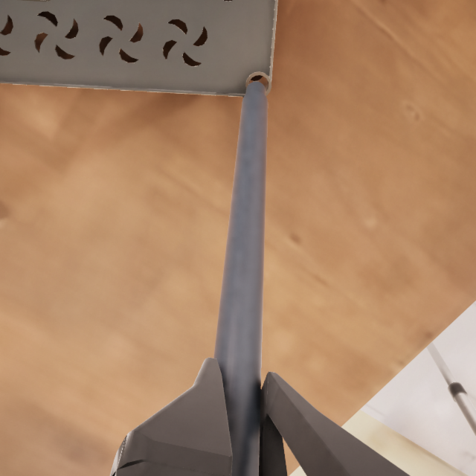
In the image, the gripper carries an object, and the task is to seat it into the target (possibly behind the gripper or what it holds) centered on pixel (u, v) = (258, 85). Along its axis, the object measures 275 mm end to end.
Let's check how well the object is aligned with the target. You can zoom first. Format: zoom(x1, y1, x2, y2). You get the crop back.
zoom(190, 30, 290, 130)
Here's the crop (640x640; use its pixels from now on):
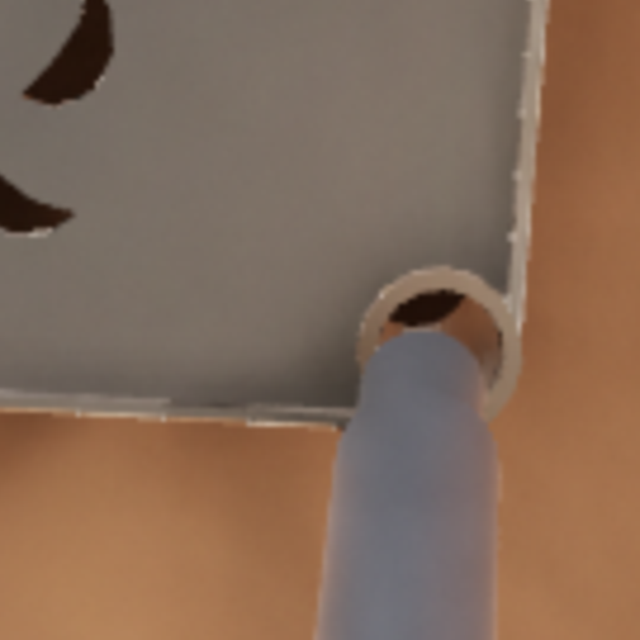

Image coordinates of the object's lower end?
(422, 390)

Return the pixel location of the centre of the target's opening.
(440, 356)

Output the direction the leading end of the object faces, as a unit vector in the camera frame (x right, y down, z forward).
[0.05, -0.62, 0.79]

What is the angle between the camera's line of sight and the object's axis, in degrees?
23°

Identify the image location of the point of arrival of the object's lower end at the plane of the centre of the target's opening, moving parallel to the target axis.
(420, 380)

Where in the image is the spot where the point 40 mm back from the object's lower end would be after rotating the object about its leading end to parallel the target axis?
(442, 471)

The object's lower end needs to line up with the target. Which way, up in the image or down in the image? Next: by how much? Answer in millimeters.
up, 2.4 mm

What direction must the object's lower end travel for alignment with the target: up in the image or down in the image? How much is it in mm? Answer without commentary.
up, 2.4 mm

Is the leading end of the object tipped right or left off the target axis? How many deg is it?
right, 4°

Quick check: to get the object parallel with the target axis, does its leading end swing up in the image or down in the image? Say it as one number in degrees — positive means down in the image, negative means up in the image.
13

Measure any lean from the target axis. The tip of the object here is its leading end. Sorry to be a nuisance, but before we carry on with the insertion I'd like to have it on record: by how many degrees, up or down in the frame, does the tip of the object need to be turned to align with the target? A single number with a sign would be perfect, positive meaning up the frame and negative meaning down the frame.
-13°
